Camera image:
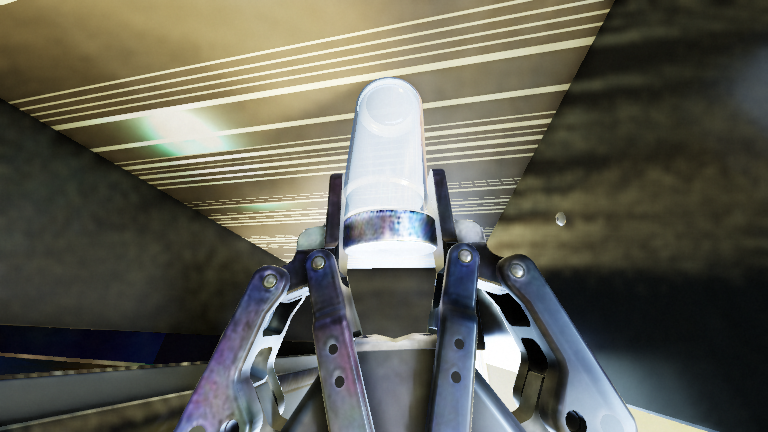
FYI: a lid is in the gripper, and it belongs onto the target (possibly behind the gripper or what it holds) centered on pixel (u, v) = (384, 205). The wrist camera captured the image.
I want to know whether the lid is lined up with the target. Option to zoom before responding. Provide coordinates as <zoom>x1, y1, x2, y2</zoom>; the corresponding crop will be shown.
<zoom>320, 140, 500, 320</zoom>
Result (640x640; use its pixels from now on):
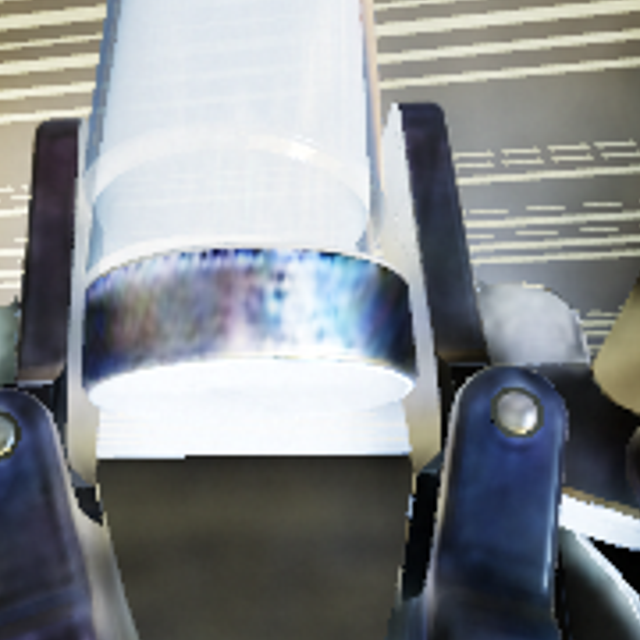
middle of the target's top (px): (230, 234)
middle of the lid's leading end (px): (245, 298)
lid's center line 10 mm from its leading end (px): (248, 369)
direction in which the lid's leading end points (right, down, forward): [-0.03, -0.94, 0.33]
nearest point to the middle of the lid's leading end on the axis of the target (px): (228, 288)
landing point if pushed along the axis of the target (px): (247, 244)

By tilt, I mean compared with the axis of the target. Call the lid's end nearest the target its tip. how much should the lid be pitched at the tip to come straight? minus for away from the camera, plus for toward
-10°

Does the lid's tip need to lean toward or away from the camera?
It needs to lean away from the camera.

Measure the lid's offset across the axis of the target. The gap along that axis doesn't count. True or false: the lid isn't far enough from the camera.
False

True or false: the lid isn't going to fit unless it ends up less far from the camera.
True

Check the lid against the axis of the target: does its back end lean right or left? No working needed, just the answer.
right

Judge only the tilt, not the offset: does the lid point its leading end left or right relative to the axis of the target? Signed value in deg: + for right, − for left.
-4
